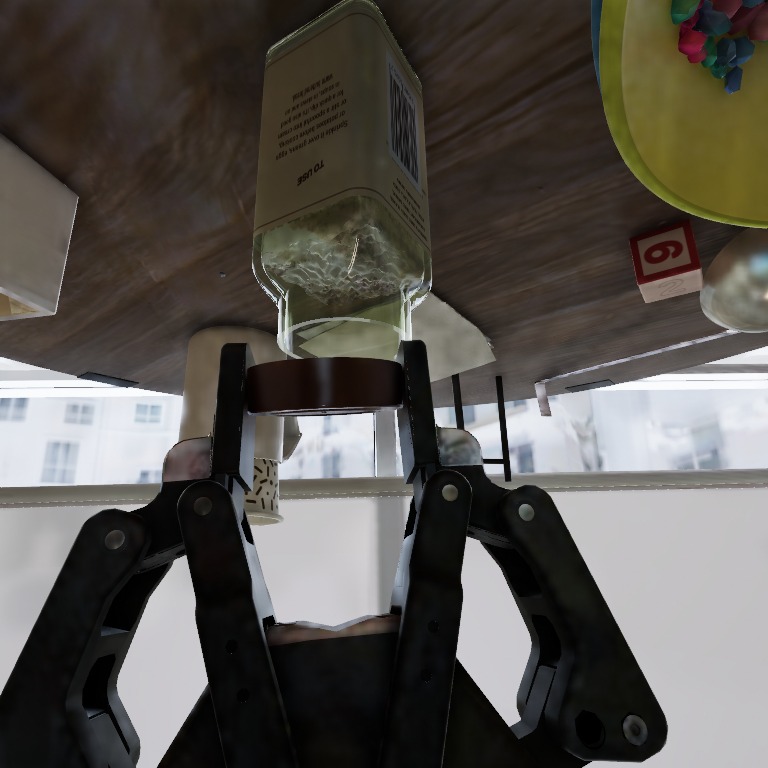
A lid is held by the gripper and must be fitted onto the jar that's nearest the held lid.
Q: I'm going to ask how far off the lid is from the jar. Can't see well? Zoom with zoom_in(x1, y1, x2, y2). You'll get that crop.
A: zoom_in(180, 280, 500, 600)
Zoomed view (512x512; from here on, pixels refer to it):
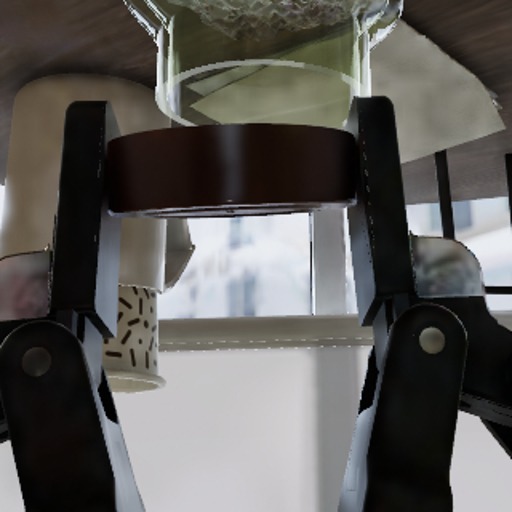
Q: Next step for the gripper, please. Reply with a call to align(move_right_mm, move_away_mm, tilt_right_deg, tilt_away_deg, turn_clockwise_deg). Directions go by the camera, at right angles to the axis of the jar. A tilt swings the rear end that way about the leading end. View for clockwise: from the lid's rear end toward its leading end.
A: align(5.7, -3.2, -3, -11, 0)
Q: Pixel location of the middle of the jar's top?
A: [264, 104]
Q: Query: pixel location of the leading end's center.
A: [232, 142]
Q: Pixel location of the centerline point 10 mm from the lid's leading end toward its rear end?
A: [234, 197]
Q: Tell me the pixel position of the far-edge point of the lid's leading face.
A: [233, 157]
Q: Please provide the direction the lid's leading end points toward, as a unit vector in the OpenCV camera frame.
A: [-0.05, -0.99, 0.10]
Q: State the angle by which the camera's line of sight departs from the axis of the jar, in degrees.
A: 69°
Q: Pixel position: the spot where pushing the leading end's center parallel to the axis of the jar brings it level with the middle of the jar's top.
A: [233, 110]
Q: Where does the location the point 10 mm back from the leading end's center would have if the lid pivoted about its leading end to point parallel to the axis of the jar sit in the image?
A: [232, 196]
